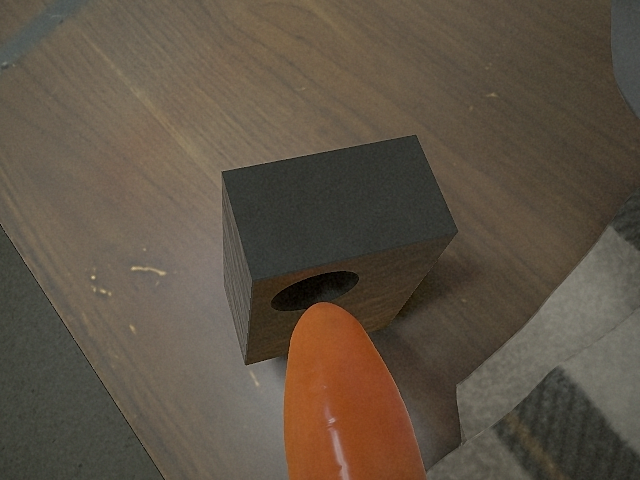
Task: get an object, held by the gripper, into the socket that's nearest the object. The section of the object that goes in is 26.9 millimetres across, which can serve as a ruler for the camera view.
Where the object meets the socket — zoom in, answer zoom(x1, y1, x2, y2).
zoom(140, 120, 500, 480)
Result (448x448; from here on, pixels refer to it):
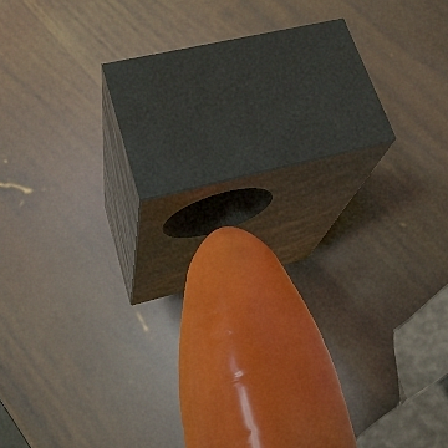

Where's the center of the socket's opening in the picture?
(217, 214)

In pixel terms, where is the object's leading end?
(223, 228)

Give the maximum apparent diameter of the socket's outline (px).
115 px

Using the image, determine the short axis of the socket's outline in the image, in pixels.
36 px

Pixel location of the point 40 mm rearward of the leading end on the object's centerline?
(257, 387)

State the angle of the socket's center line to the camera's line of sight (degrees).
72.0°

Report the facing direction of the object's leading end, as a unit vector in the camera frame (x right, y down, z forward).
[-0.20, -0.90, 0.39]

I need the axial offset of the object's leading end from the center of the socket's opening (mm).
5.7 mm

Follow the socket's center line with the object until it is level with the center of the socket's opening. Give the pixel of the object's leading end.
(216, 208)

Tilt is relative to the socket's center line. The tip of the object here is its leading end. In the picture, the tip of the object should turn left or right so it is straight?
left

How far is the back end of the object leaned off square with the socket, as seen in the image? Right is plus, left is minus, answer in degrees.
-5.5°

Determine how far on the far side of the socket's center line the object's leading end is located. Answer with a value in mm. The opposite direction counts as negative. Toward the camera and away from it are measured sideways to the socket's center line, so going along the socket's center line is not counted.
-4.8

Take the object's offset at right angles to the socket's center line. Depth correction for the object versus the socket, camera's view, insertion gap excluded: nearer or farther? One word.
farther
